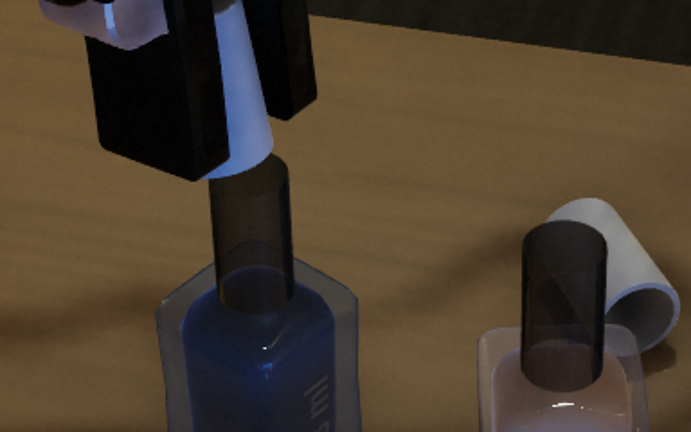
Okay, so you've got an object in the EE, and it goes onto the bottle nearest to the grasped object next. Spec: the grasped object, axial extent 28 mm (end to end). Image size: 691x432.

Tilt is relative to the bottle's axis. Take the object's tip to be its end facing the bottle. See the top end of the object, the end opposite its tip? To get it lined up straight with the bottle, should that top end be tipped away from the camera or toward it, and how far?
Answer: Toward the camera, 10 degrees.
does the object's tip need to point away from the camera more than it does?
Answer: yes
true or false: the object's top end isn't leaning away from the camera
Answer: false
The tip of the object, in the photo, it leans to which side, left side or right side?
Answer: right
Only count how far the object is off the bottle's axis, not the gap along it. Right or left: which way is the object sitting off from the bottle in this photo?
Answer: left
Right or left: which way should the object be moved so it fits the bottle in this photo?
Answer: right
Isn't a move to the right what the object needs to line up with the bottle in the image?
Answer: Yes
